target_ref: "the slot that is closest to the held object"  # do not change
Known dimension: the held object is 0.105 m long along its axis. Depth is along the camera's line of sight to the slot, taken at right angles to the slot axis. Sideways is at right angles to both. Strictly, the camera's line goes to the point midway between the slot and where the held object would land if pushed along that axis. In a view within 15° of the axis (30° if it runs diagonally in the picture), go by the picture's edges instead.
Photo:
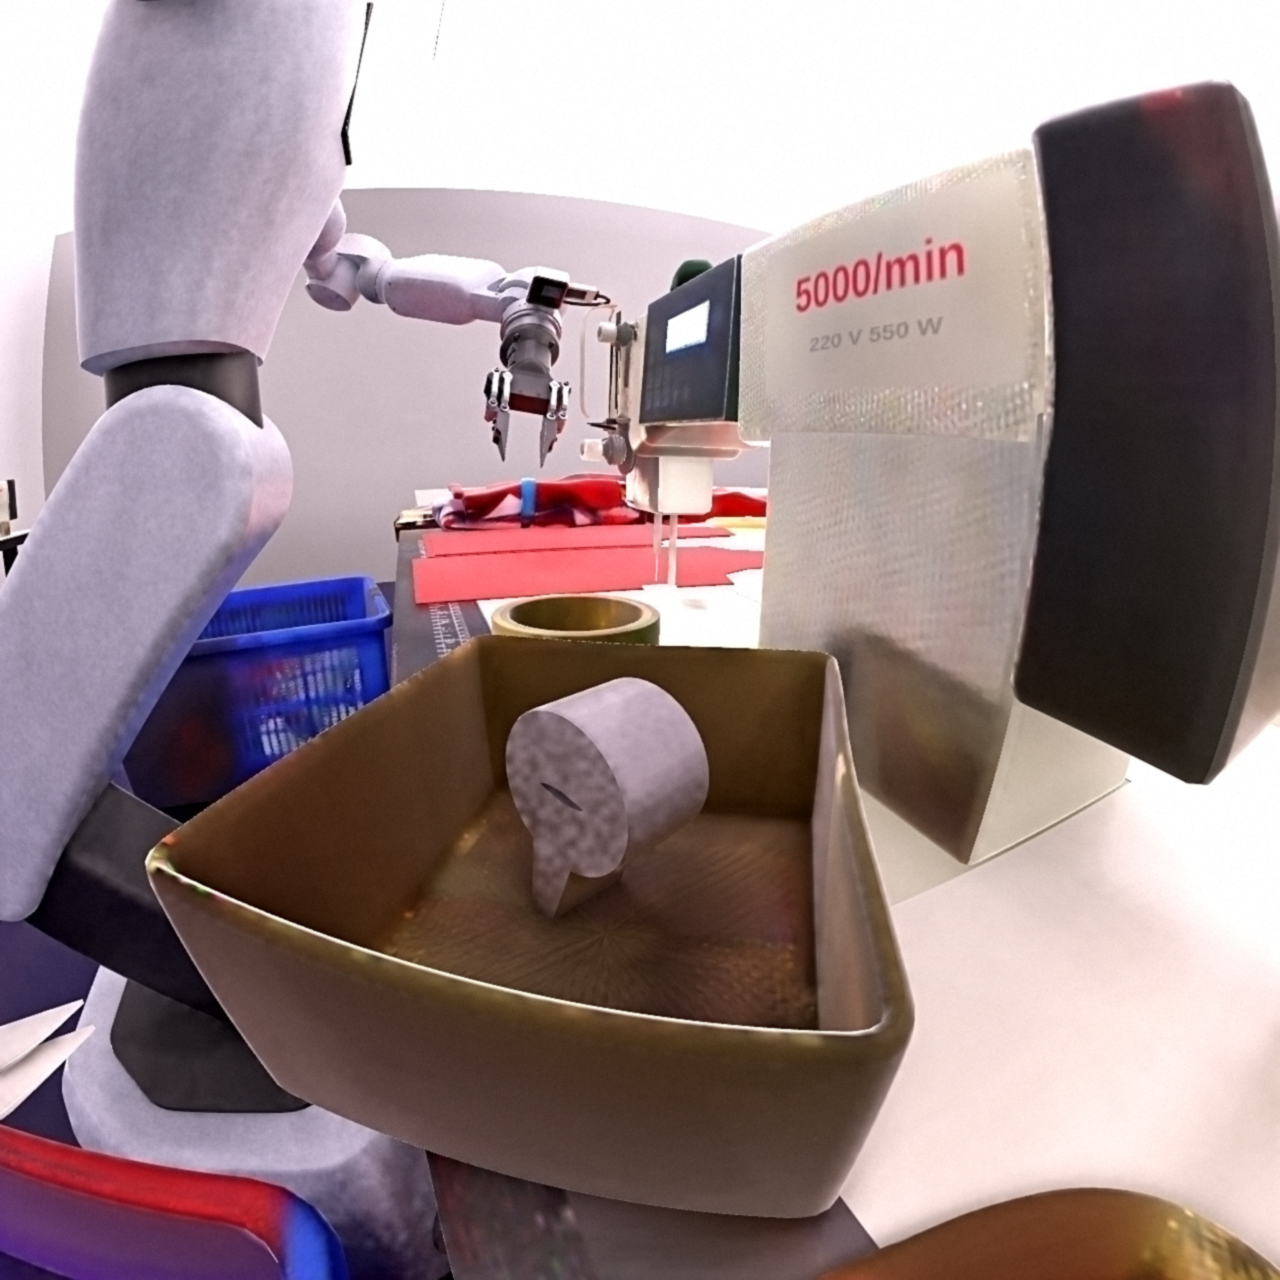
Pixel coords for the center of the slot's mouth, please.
(561, 796)

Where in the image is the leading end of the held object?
(88, 1013)

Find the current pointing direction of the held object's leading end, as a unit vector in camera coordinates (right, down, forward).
[0.56, -0.35, 0.75]

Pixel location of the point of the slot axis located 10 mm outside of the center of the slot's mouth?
(525, 813)

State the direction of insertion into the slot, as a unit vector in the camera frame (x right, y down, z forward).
[0.66, -0.20, 0.72]

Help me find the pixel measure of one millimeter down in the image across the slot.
4.5

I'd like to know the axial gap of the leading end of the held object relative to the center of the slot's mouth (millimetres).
105

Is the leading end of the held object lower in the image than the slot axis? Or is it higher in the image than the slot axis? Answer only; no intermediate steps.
lower

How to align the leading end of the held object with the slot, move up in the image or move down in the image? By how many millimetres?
2 mm up

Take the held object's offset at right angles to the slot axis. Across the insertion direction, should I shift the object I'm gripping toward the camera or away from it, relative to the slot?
I should shift it toward the camera.

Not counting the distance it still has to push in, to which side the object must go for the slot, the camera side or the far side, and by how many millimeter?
To the camera side, 3 mm.

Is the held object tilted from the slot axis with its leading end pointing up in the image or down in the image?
up

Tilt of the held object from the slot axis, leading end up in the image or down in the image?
up

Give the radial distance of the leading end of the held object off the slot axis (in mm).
4
